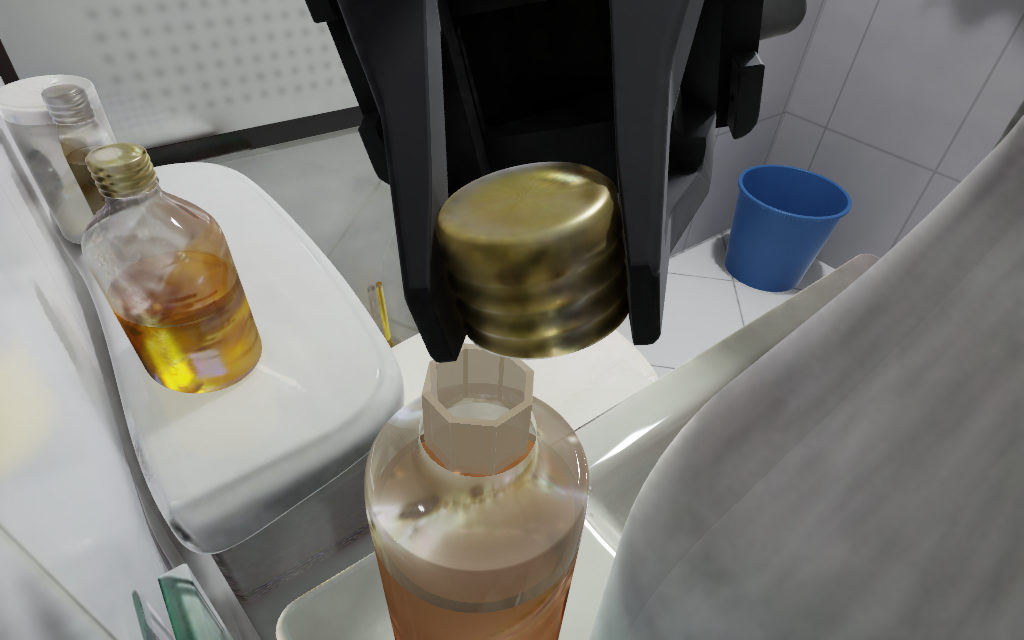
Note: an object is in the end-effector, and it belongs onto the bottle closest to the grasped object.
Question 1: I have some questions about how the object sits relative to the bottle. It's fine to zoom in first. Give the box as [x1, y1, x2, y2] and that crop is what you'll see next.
[260, 100, 650, 490]
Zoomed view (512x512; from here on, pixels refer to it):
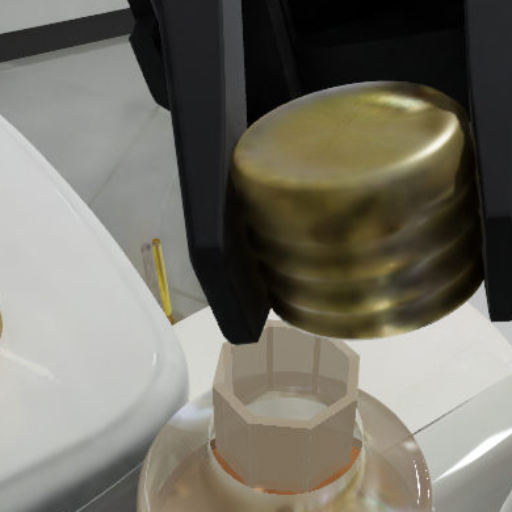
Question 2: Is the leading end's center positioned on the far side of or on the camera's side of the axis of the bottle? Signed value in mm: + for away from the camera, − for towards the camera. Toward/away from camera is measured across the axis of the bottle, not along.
-2.8
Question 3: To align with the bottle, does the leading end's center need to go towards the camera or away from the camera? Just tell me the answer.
Away
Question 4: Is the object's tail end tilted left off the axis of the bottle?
Yes
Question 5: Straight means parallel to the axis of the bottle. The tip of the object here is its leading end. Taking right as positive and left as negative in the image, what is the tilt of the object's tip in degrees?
15°
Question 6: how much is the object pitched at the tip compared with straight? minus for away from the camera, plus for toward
+4°
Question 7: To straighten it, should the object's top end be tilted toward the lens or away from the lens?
Toward the lens, 4 degrees.
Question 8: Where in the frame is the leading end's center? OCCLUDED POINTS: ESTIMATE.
[375, 266]
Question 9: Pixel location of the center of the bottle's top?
[288, 370]
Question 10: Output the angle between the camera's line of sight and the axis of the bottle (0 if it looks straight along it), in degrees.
43
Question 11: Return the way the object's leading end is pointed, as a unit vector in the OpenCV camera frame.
[0.20, 0.79, 0.58]
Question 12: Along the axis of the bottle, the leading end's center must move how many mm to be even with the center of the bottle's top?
21.8 mm
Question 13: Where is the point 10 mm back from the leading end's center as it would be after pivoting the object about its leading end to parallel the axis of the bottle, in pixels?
[383, 195]
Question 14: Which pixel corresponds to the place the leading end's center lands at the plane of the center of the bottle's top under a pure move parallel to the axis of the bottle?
[360, 391]
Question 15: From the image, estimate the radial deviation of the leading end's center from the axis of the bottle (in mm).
10.4
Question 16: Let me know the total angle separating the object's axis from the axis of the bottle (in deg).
15
